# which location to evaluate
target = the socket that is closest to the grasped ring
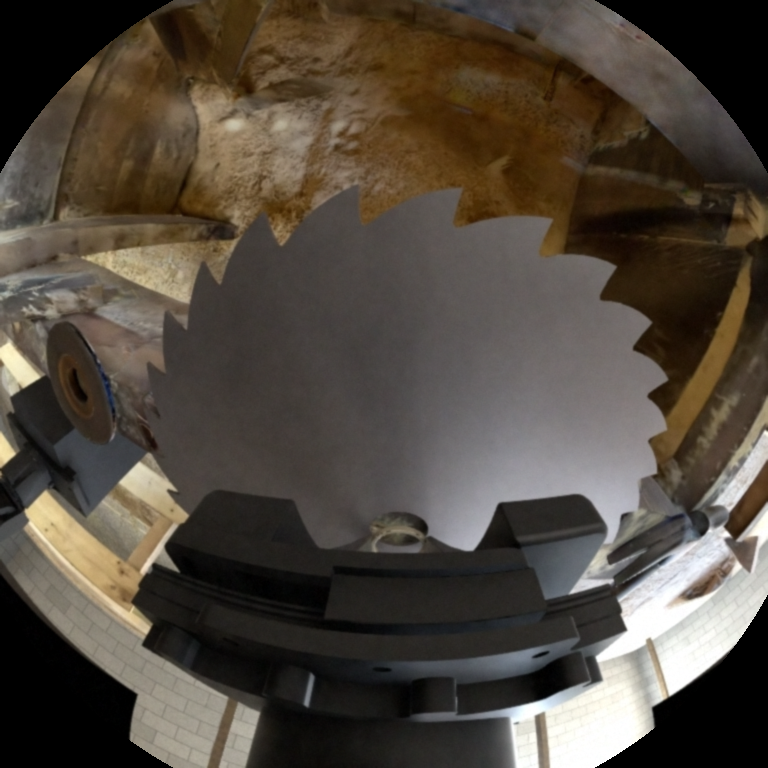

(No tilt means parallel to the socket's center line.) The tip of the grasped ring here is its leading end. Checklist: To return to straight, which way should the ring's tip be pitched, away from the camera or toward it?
The tip should be pitched 5° toward the camera.

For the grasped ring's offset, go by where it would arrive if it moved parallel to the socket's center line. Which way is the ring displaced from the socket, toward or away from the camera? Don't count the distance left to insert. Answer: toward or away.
away

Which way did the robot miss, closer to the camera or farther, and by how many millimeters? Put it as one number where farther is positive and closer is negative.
+9.3 mm

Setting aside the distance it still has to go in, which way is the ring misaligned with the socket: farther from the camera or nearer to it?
Farther
